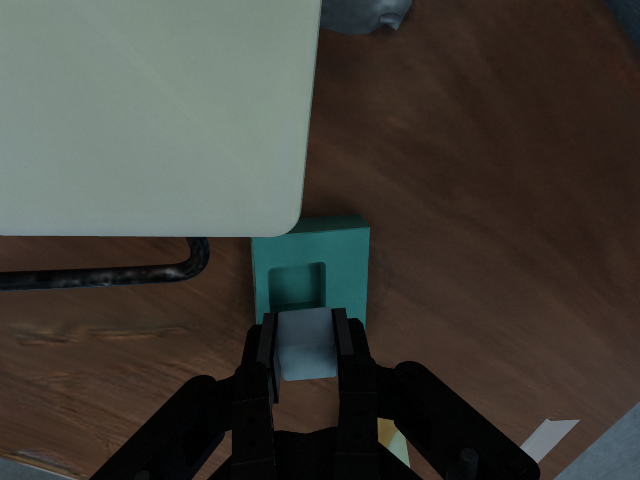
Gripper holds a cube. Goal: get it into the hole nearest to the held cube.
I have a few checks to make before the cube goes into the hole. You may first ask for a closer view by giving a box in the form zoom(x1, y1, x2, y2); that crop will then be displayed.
zoom(180, 200, 370, 390)
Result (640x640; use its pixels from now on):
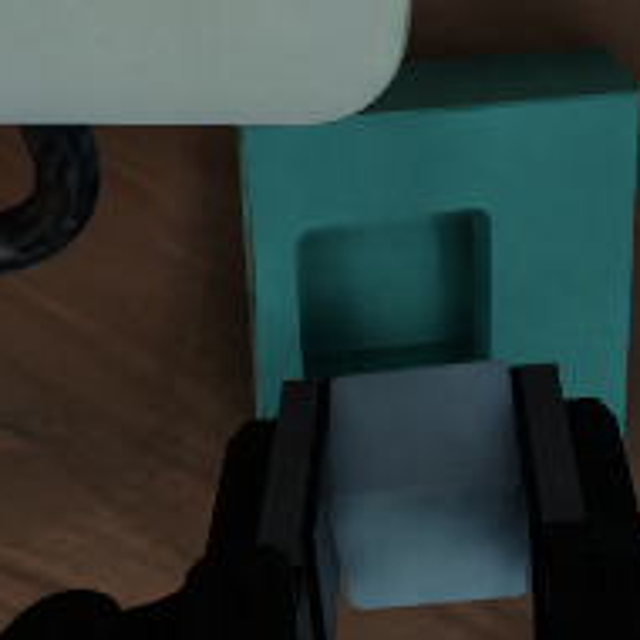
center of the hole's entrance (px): (396,306)
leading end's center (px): (424,422)
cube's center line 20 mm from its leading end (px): (427,542)
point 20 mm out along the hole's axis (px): (418,377)
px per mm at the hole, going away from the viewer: 5.5
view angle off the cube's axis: 50°
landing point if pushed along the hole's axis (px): (393,323)
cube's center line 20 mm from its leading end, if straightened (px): (451,511)
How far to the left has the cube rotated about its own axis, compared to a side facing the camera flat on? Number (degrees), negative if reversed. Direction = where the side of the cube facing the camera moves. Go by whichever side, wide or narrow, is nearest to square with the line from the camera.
4
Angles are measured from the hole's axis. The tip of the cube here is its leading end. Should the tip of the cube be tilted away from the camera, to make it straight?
Yes
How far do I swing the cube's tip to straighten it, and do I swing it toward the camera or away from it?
13°, away from the camera
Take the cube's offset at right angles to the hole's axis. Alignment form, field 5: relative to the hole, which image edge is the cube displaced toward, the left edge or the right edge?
Left edge
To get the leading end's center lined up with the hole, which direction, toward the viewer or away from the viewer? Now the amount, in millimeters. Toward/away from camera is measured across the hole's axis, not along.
toward, 2.7 mm
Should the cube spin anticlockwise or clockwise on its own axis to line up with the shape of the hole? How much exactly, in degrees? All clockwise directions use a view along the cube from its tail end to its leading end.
clockwise, 5°
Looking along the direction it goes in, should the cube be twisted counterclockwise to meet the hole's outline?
No.
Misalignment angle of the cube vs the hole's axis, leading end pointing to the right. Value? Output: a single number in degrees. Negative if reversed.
12
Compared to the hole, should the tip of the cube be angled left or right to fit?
Left.
